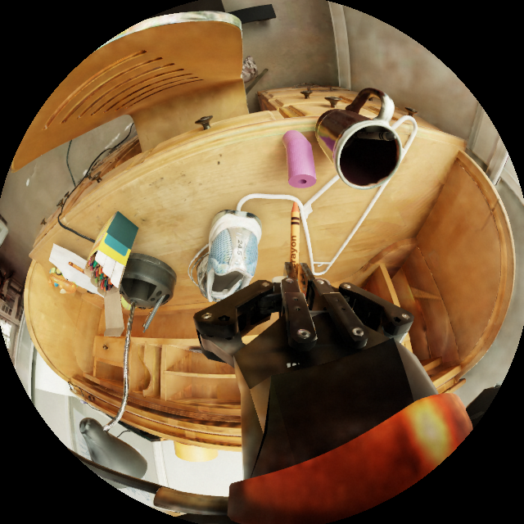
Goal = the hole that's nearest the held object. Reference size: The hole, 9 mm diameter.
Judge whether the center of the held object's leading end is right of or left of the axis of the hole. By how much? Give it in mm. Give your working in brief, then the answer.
Leading end at (295, 202), hole at (302, 181)
Gap along the axis ≈ 22.7 mm
Pushed straight in, it lands at (294, 182)
Its miss has a component of 8.4 px left
Scale that way ≈ 0.97 px/mm
Offset = 8.4 / 0.97 = 8.7 mm
So: left, 8.7 mm

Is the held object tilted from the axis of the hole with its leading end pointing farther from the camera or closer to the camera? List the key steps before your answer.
If it were straight, the held object would be seen about 66° from end-on
It's seen about 70° from end-on
Its rear end leans 70 - 66 = 4° farther from the camera, so its leading end points closer to the camera
So: closer

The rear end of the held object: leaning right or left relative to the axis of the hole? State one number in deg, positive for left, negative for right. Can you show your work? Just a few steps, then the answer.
Leading end at (295, 202)
50 mm back along its center line: (294, 252)
If it were straight, that would be at (297, 252)
The difference has a component of 2.8 px left
At about 1.07 px/mm, that's 2.8 / 1.07 = 2.6 mm
Its rear end leans asin(2.6 / 50) = 3° that way, so its leading end points right
So: 3
